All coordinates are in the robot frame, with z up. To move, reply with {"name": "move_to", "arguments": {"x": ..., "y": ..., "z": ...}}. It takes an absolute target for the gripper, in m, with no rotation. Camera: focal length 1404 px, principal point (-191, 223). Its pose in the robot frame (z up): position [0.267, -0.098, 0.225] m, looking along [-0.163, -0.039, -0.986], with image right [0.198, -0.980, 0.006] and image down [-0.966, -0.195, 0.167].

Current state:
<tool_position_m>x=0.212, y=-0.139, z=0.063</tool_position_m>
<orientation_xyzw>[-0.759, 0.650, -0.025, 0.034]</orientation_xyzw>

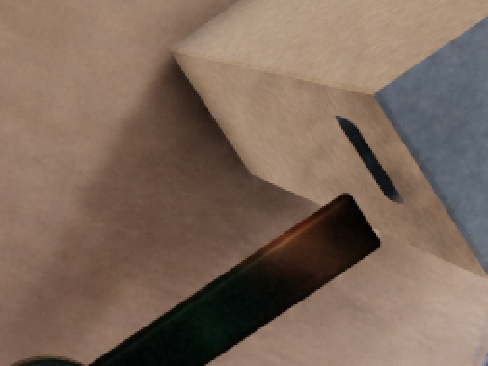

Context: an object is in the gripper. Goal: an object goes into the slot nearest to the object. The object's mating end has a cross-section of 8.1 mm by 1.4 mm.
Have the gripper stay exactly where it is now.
{"name": "move_to", "arguments": {"x": 0.212, "y": -0.139, "z": 0.063}}
